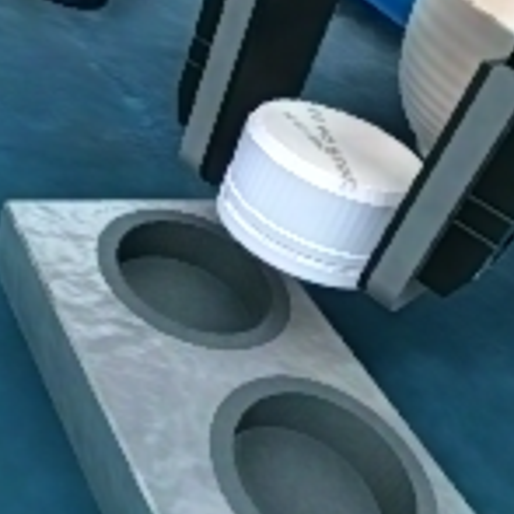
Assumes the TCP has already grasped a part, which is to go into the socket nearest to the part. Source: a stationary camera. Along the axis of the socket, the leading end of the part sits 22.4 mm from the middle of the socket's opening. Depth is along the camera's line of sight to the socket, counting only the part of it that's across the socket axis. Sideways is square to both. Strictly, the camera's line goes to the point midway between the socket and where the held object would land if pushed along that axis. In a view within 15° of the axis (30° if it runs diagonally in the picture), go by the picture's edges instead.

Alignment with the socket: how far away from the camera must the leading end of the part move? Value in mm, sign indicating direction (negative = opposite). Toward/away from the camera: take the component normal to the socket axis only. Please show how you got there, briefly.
Lower end at (304, 230), socket at (196, 273)
Gap along the axis ≈ 22.4 mm
Pushed straight in, it lands at (253, 318)
Its miss has a component of 13.6 px closer to the camera
Scale that way ≈ 2.96 px/mm
Offset = 13.6 / 2.96 = 4.6 mm
=> 4.6

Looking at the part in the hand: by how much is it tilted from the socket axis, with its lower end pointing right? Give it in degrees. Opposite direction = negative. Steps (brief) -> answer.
Lower end at (304, 230)
10 mm back along its center line: (328, 181)
If it were straight, that would be at (331, 184)
The difference has a component of 4.2 px left
At about 5.95 px/mm, that's 4.2 / 5.95 = 0.7 mm
Its upper end leans asin(0.7 / 10) = 4° that way, so its lower end points right
=> 4

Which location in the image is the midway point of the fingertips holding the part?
(320, 192)

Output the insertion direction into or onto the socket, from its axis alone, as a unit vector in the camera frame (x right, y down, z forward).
[-0.34, 0.68, 0.65]
